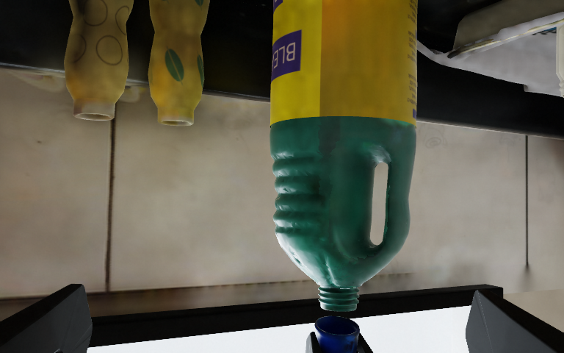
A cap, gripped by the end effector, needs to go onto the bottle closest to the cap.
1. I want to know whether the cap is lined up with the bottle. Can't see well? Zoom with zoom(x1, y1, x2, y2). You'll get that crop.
zoom(290, 253, 390, 353)
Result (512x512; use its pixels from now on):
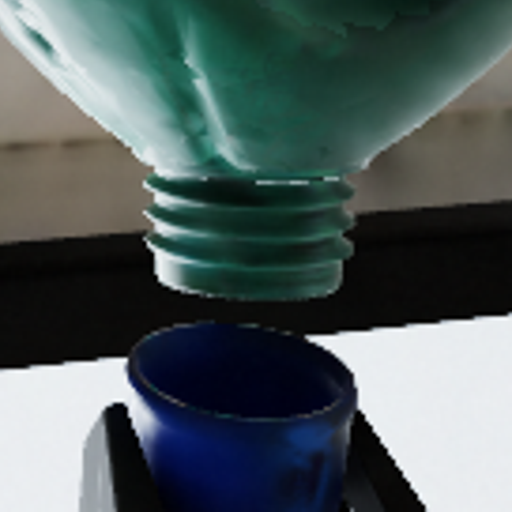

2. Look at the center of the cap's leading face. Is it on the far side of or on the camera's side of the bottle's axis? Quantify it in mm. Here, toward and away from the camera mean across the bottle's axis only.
Can't tell exactly from this view: probably between 7 mm to the camera's side and 4 mm to the far side. I'd look again from closer, or from another side.

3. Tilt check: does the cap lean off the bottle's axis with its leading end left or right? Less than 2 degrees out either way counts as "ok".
right

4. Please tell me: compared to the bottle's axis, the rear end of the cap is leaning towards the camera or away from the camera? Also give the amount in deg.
11 degrees away

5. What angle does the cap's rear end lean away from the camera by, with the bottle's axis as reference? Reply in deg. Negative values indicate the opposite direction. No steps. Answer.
11
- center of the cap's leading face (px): (241, 370)
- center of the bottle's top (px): (248, 280)
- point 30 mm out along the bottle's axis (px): (244, 485)
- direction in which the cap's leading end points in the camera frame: [0.06, -0.99, -0.14]
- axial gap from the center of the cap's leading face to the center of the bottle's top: 14 mm
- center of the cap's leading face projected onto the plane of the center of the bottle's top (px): (243, 276)
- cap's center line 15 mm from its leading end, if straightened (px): (239, 472)
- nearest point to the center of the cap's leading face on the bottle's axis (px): (246, 374)
